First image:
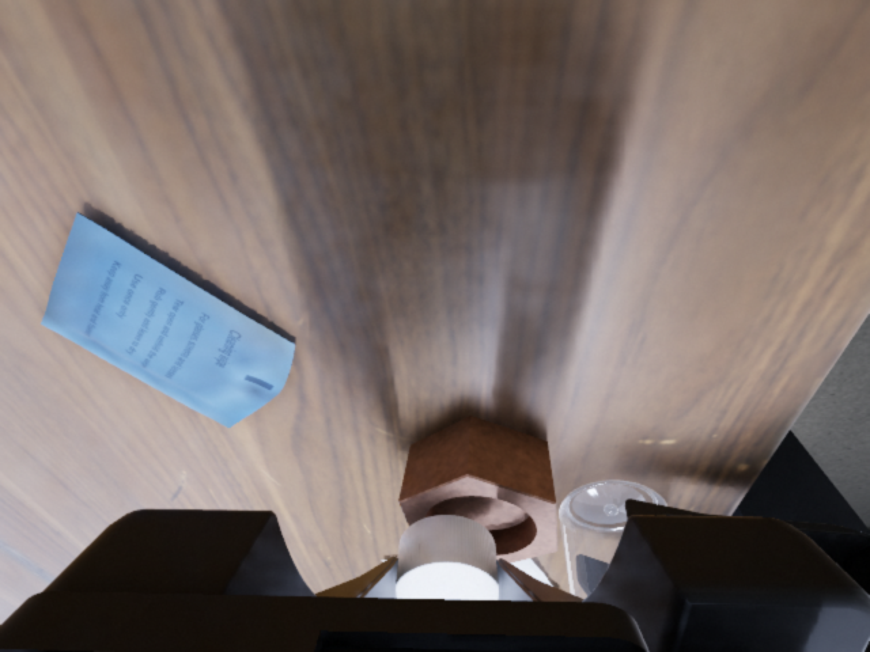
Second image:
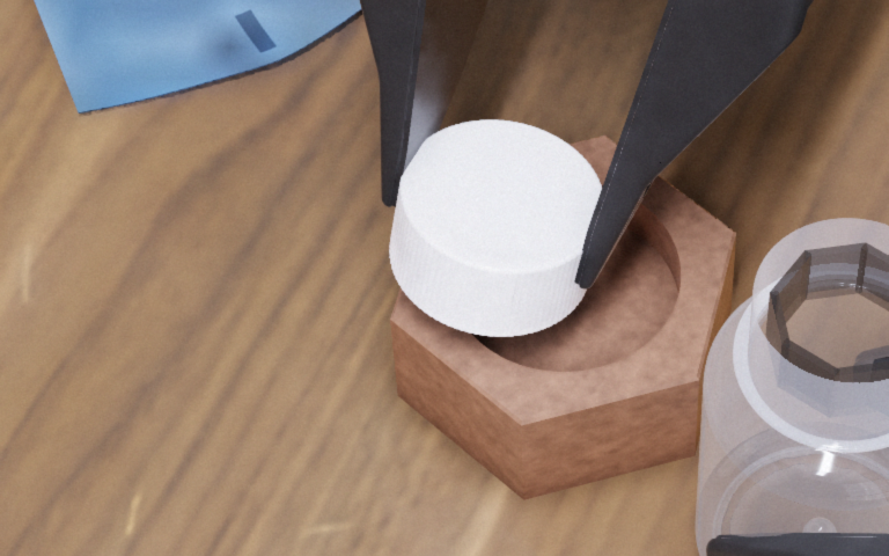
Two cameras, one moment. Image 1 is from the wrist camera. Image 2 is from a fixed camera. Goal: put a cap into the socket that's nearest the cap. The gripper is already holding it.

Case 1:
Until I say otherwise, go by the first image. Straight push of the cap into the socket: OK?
No. Swing the cap's back end 6 deg left and 10 deg to the far side, pivoting on its leading end. Move the cap 12.0 mm right and 6.1 mm to the near side. Then push it straight in.
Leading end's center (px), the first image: (447, 547)
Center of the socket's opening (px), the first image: (479, 528)
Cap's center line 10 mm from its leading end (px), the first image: (447, 573)
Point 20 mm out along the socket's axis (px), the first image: (478, 585)
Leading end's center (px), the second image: (490, 259)
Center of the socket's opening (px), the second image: (564, 273)
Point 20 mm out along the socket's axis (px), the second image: (563, 210)
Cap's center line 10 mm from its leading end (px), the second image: (497, 222)
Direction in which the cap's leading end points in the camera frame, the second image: [-0.12, 0.65, 0.75]
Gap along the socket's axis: 5.9 mm
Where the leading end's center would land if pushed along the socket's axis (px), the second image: (491, 277)
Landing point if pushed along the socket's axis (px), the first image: (448, 532)
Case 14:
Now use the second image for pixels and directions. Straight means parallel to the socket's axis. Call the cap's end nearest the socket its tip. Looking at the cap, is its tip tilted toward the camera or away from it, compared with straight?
toward
